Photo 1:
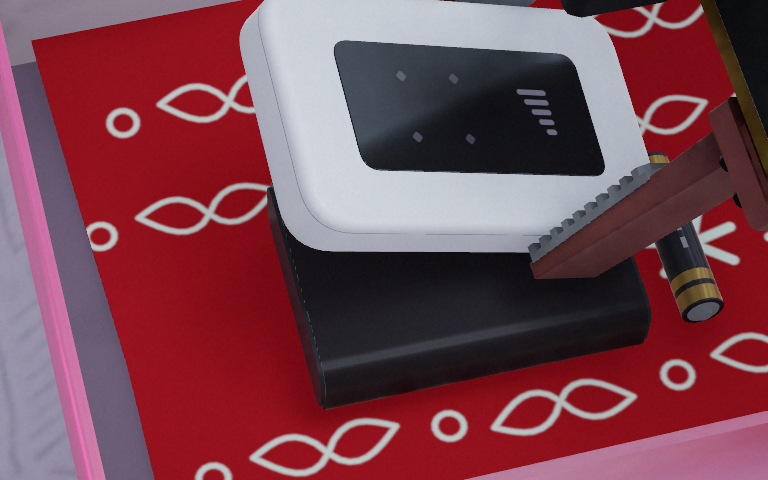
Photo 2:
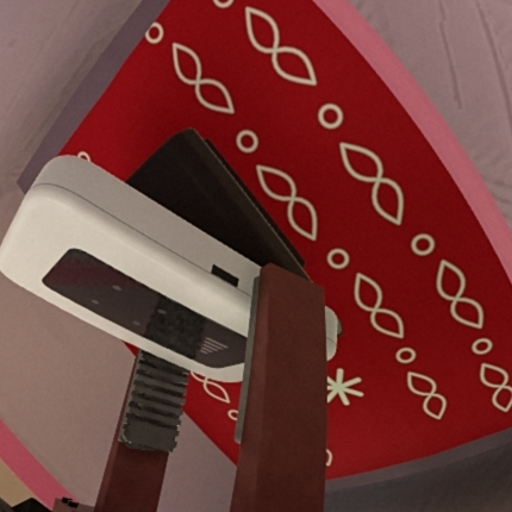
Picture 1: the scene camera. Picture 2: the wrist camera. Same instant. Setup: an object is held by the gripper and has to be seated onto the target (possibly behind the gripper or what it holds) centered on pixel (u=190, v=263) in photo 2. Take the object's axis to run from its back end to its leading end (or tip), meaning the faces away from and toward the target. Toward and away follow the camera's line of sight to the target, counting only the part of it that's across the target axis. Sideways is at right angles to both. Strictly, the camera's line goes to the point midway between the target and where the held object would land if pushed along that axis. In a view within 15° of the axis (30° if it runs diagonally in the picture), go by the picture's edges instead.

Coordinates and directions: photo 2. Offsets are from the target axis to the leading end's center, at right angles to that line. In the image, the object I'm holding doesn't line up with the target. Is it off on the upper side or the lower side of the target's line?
upper

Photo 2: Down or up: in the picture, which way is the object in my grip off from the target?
up

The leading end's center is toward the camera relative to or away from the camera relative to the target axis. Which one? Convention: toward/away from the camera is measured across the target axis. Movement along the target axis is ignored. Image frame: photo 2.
toward

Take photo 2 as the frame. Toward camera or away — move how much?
11.9 mm away from the camera.

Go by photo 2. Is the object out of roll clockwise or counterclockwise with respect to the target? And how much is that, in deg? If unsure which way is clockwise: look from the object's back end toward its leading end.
counterclockwise, 2.3°

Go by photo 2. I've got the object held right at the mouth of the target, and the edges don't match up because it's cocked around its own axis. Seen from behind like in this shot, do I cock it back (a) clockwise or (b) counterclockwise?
a

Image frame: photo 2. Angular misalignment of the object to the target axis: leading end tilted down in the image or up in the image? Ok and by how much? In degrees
up, 25.3°
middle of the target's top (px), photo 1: (457, 240)
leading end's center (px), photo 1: (439, 139)
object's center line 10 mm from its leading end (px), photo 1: (462, 118)
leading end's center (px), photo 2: (170, 280)
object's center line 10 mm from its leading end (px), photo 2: (161, 309)
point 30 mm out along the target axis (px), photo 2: (145, 307)
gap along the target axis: 25.7 mm
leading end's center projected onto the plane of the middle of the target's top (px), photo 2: (208, 244)
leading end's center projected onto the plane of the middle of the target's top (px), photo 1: (433, 201)
